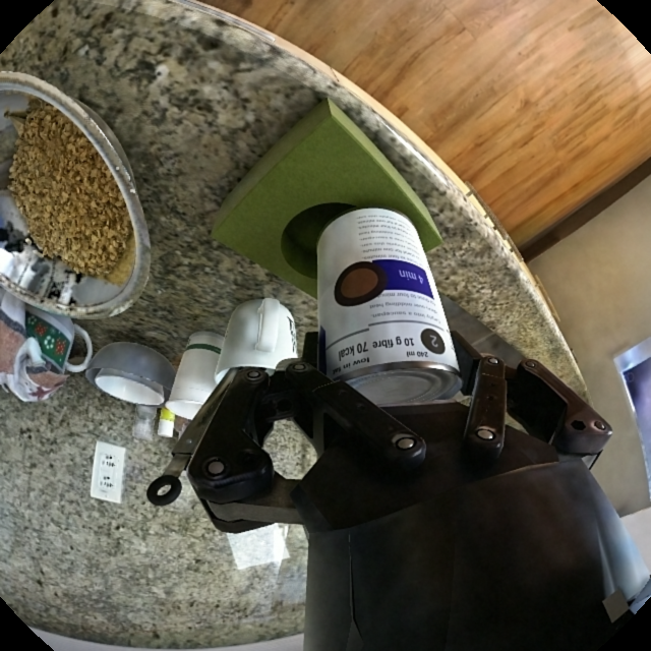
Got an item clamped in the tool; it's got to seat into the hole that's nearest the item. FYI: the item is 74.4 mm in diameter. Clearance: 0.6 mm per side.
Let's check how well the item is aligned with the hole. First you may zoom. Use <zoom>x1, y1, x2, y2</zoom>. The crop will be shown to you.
<zoom>200, 150, 480, 430</zoom>
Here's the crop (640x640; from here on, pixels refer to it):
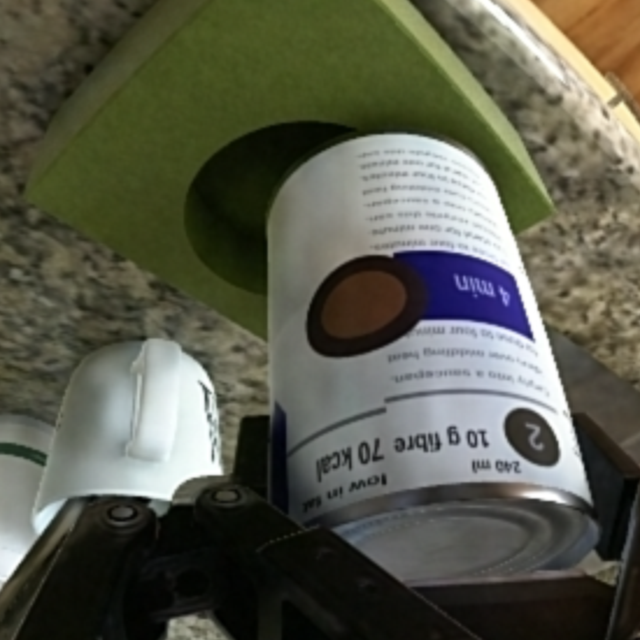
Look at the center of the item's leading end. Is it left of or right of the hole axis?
right
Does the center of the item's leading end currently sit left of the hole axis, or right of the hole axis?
right
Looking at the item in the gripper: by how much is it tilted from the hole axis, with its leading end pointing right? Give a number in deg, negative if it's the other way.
1
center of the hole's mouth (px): [303, 220]
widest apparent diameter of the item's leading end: 234 px
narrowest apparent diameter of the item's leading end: 174 px
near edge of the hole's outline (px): [282, 123]
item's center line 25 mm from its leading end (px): [394, 280]
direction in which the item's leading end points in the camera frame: [-0.02, -0.84, 0.55]
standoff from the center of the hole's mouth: 3.5 mm
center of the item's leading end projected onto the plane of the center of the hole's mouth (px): [382, 216]
